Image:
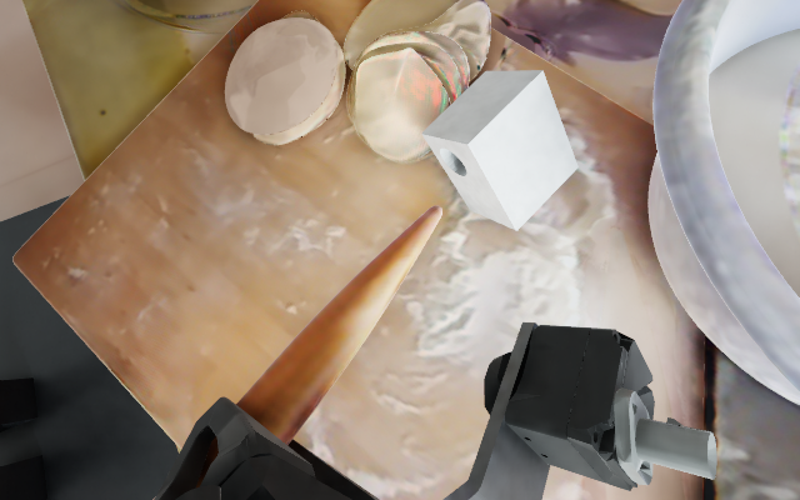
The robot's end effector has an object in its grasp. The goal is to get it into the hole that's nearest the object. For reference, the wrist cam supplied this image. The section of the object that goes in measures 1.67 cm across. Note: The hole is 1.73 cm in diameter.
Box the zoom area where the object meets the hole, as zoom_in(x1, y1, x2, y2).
zoom_in(330, 120, 500, 290)
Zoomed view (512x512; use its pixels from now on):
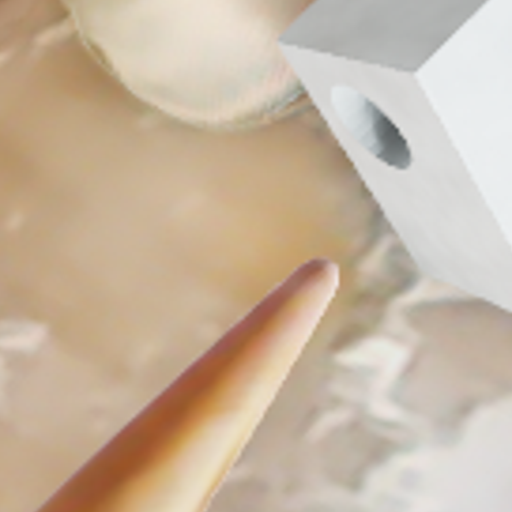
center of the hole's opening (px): x=371, y=128
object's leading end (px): x=329, y=264
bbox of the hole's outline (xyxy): [331, 85, 412, 169]
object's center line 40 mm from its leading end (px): x=173, y=454
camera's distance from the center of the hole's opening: 19.6 cm
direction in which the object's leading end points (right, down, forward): [0.61, -0.74, 0.28]
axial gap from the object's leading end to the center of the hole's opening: 19.6 mm
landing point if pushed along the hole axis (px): x=413, y=180
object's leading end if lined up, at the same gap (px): x=285, y=213
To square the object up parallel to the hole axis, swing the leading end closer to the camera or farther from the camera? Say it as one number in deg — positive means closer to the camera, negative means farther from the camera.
10
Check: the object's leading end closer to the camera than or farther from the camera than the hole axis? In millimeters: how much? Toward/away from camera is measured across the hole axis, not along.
farther, 2.6 mm
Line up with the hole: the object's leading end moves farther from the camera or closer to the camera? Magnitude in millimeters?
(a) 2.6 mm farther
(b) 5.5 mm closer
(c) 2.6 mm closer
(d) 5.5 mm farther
c
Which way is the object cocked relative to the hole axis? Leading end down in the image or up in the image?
up
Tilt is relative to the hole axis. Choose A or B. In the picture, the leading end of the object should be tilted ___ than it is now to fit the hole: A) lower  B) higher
A
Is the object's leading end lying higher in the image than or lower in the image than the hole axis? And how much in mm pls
lower, 10.6 mm
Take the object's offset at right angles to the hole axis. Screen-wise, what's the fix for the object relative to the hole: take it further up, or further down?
Take it further up on the screen.
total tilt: 11°
